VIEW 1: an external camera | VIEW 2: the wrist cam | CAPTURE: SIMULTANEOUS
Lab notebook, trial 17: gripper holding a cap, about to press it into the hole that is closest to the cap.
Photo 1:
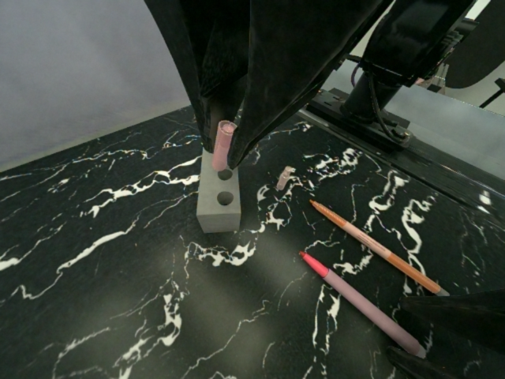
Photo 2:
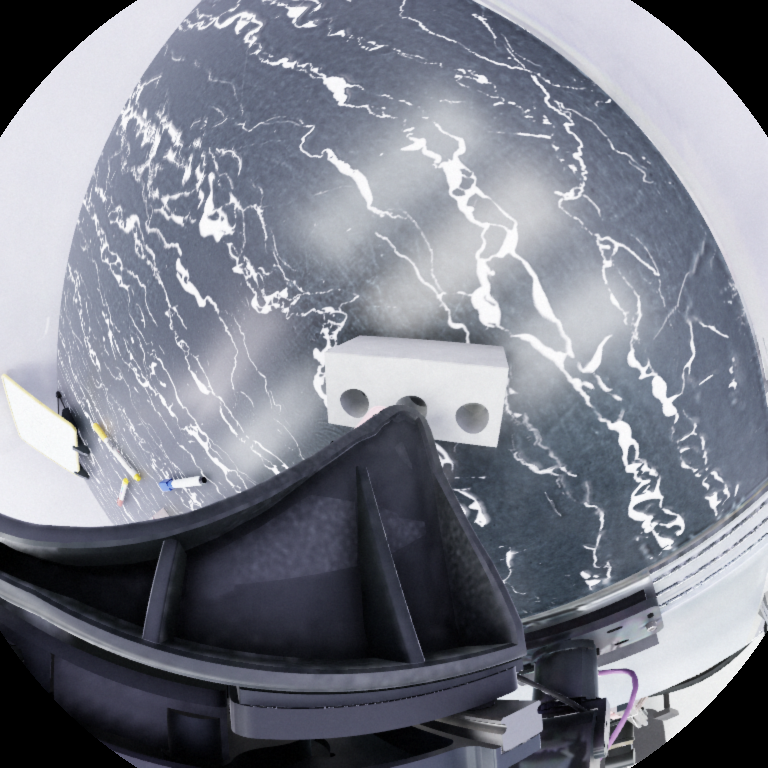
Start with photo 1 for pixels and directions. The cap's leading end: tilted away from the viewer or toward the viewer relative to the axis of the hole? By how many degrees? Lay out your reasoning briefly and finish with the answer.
Leading end at (218, 165)
30 mm back along its center line: (226, 137)
If it were straight, that would be at (215, 133)
The difference has a component of 3.3 px toward the viewer
At about 0.97 px/mm, that's 3.3 / 0.97 = 3.4 mm
Its tail end leans asin(3.4 / 30) = 7° that way, so its leading end points away from the viewer
Answer: away, 7 degrees
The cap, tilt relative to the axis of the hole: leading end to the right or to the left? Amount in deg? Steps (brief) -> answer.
Leading end at (218, 165)
30 mm back along its center line: (226, 137)
If it were straight, that would be at (215, 133)
The difference has a component of 9.7 px to the right
At about 1.55 px/mm, that's 9.7 / 1.55 = 6.3 mm
Its tail end leans asin(6.3 / 30) = 12° that way, so its leading end points to the left
Answer: left, 12 degrees
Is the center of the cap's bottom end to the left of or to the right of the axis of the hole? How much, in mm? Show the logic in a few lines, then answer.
Leading end at (218, 165), hole at (224, 174)
Gap along the axis ≈ 19.5 mm
Pushed straight in, it lands at (220, 179)
Its miss has a component of 5.0 px to the left
Scale that way ≈ 1.08 px/mm
Offset = 5.0 / 1.08 = 4.6 mm
Answer: left, 4.6 mm
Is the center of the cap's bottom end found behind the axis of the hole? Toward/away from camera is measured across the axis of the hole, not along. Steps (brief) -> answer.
Photo 1: leading end at (218, 165), hole at (224, 174)
Photo 2: leading end at (383, 418), hole at (411, 410)
Let g be the gap along the axis, d the offset away from photo 1's camera, and s the offset to the right in photo 1
s ≈ -4.6 mm
In photo 1 it looks 7.7 mm out along the axis: 0.64 g + 0.77 d + 0.02 s = 7.7
In photo 2 it looks 7.8 mm out along the axis: 0.45 g - 0.43 d + 0.78 s = 7.8
Solving: g = 19.5 mm, d = -6.1 mm
Answer: no
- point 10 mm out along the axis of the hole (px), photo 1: (224, 167)
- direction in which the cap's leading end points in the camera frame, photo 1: [-0.34, 0.47, 0.82]
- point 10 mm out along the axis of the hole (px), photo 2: (405, 420)
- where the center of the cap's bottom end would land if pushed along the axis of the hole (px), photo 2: (397, 399)
